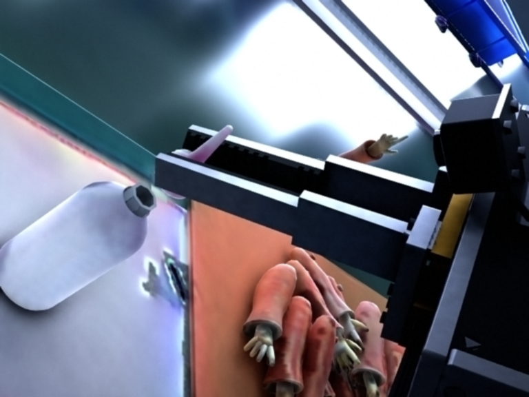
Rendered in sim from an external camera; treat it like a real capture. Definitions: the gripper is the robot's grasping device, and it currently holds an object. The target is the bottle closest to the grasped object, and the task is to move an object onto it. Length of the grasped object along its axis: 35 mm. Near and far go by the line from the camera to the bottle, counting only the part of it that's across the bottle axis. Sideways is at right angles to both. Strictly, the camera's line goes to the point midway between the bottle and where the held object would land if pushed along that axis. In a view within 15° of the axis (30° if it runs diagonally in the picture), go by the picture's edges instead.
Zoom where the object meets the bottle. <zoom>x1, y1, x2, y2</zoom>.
<zoom>120, 70, 290, 240</zoom>
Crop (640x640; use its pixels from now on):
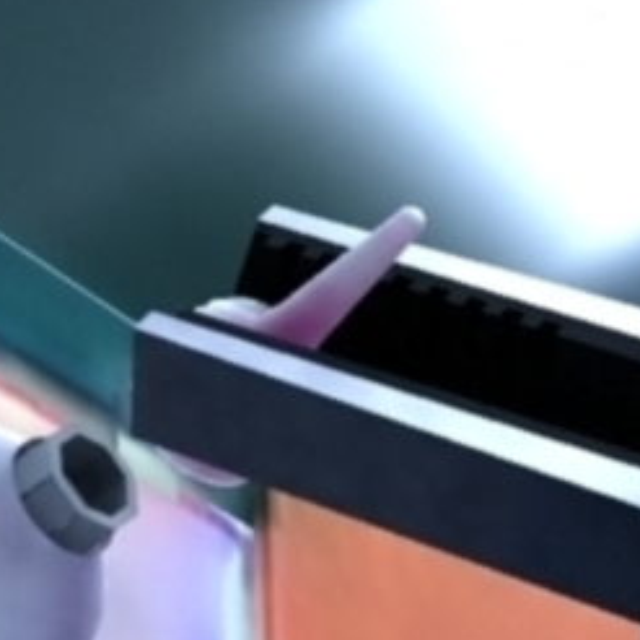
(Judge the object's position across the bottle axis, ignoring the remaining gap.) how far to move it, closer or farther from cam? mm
closer, 1.2 mm
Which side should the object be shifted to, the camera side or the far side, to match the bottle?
The camera side, 1.2 mm.
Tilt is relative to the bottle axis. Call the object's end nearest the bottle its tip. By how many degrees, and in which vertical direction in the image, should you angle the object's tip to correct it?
6.9° up
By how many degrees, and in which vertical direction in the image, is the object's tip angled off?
6.9° down
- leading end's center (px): (194, 422)
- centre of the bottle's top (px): (94, 475)
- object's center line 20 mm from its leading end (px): (316, 307)
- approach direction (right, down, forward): [-0.75, 0.47, 0.47]
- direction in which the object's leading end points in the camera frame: [-0.67, 0.55, 0.50]
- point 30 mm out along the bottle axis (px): (298, 332)
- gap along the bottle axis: 13.2 mm
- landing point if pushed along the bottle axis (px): (107, 483)
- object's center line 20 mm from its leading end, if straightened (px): (334, 324)
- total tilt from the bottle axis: 7.1°
